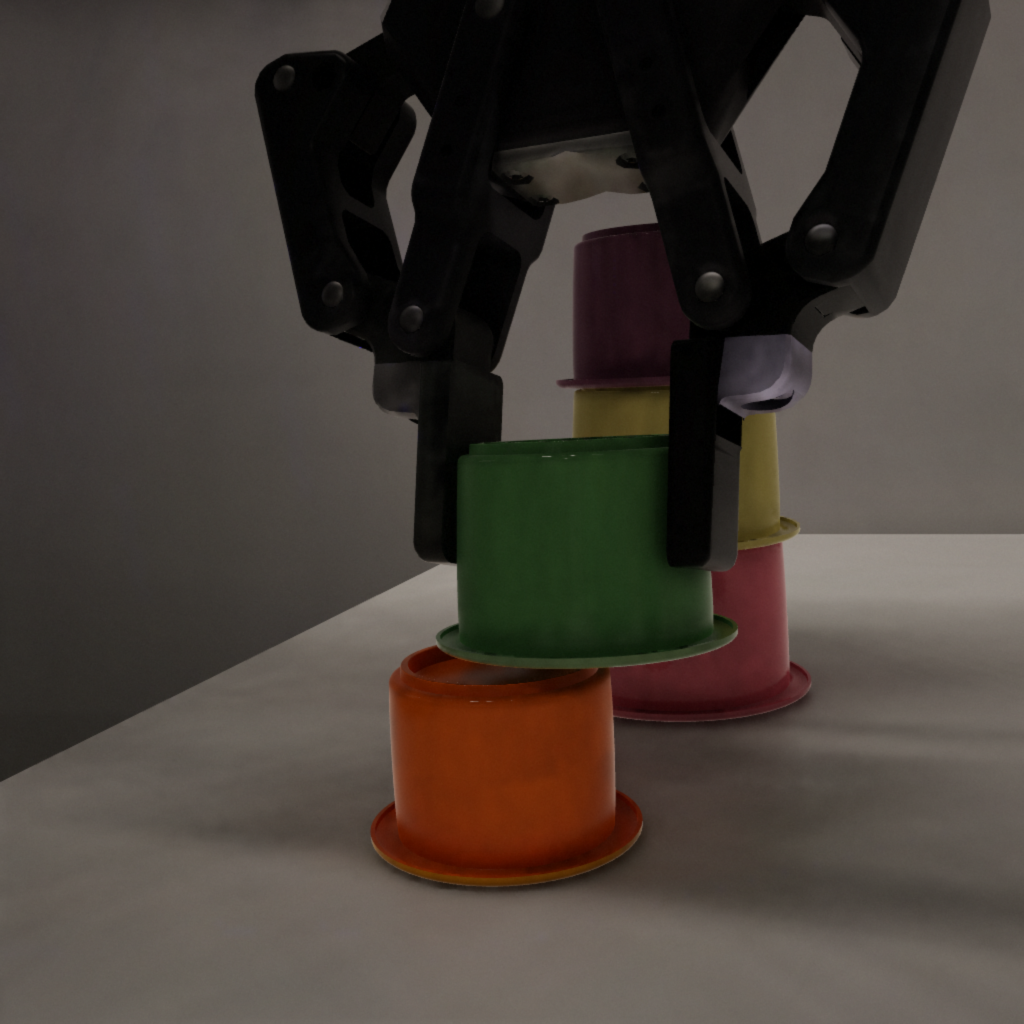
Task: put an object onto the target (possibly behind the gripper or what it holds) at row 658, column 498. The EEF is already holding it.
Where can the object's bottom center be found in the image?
(586, 640)

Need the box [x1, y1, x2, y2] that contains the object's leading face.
[437, 615, 737, 671]

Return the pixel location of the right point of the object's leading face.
(736, 633)

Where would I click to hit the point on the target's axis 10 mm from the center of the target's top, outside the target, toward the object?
(496, 605)

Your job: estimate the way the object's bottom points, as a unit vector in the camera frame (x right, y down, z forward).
[0.05, 1.00, 0.07]

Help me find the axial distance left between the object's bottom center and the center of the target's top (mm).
3.3

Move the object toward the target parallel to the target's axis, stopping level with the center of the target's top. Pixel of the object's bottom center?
(586, 657)

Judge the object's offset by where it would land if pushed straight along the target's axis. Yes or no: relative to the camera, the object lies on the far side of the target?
No

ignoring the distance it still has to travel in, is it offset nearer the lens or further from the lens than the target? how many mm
nearer the lens, 2.1 mm

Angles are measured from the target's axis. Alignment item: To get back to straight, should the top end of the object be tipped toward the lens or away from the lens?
The top end should be tipped 3° toward the lens.

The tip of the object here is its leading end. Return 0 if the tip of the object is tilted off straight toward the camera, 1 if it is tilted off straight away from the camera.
0
